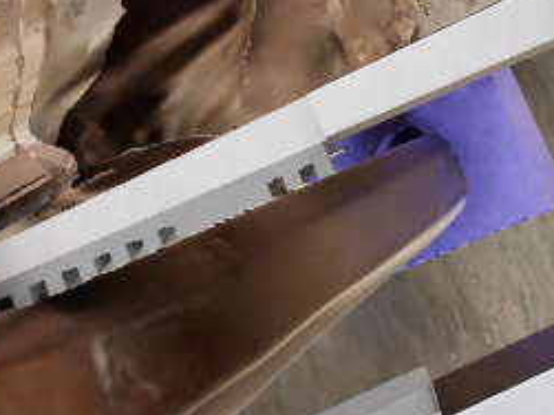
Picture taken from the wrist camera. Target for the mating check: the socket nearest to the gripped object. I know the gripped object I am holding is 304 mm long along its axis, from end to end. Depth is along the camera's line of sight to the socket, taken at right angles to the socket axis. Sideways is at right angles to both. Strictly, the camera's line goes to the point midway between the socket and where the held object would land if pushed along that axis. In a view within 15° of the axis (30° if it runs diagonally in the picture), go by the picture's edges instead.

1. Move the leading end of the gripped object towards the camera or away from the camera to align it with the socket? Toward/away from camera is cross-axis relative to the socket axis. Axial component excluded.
away

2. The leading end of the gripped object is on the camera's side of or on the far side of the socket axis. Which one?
camera's side

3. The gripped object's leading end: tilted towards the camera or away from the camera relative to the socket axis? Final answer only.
away

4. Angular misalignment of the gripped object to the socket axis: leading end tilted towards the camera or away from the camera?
away

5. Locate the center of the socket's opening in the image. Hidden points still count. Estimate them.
(410, 170)

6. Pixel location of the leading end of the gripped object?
(435, 175)

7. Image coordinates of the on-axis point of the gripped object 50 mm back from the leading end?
(404, 194)

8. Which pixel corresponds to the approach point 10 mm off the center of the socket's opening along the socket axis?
(402, 174)

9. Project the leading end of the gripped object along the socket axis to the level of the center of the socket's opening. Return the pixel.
(437, 174)
